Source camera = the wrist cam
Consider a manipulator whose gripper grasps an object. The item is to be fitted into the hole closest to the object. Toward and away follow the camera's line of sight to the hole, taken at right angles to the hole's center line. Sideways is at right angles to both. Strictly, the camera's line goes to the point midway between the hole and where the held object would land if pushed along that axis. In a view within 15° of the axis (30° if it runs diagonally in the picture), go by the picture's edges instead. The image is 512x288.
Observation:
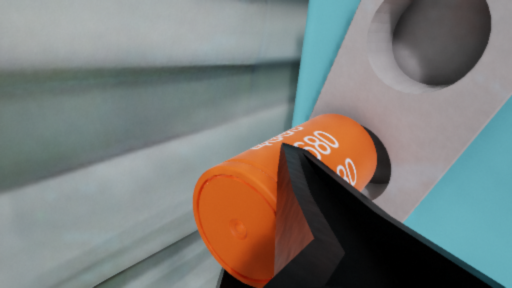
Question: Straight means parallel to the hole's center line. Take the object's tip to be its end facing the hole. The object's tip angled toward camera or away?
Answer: away
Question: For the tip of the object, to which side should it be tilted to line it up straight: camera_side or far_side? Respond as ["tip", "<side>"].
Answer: ["tip", "camera_side"]
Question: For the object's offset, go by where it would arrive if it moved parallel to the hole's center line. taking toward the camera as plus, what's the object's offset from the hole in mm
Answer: -1.7 mm
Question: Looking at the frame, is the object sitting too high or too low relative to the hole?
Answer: Too high
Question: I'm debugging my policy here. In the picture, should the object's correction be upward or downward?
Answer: Downward
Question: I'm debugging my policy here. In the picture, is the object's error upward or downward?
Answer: Upward
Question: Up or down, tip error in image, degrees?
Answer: Up 5°
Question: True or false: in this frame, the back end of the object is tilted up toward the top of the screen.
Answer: False
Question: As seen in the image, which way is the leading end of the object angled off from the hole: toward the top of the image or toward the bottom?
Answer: top
